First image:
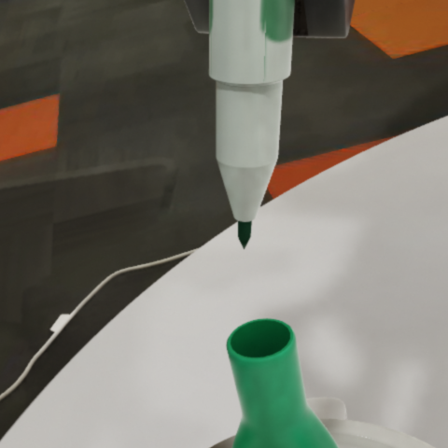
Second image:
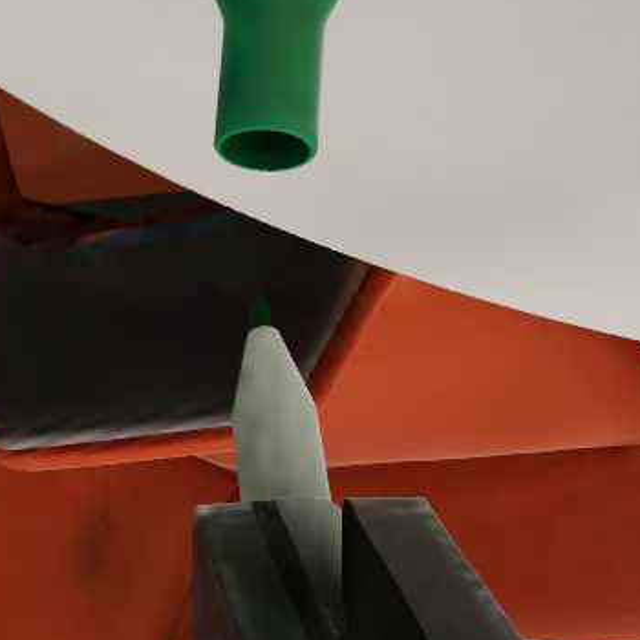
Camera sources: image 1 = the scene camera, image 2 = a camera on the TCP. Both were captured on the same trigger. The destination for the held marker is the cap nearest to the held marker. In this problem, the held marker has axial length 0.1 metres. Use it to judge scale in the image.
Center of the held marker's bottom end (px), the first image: [243, 249]
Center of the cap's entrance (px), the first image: [260, 338]
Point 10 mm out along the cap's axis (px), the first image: [249, 285]
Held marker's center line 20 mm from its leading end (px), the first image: [248, 112]
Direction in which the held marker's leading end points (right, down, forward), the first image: [0.04, 0.86, 0.51]
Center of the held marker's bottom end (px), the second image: [256, 289]
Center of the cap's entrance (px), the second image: [265, 150]
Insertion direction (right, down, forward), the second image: [0.13, -0.92, 0.37]
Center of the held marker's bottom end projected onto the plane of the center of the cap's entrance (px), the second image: [266, 148]
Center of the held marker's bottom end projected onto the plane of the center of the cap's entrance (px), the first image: [261, 336]

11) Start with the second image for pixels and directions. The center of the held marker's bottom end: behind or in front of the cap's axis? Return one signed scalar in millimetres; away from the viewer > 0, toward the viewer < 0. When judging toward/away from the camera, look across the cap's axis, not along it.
-0.5

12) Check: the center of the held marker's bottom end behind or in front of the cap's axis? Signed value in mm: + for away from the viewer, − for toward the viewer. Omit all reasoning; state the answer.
-0.5

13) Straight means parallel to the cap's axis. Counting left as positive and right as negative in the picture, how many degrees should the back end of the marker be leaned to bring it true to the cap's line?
10.3°

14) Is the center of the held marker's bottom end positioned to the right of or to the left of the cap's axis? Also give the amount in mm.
Right, 0.1 mm

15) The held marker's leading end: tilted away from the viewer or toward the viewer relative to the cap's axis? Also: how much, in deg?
Away, 6.3°

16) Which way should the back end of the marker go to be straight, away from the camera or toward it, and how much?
Away from the camera, 6.3 degrees.
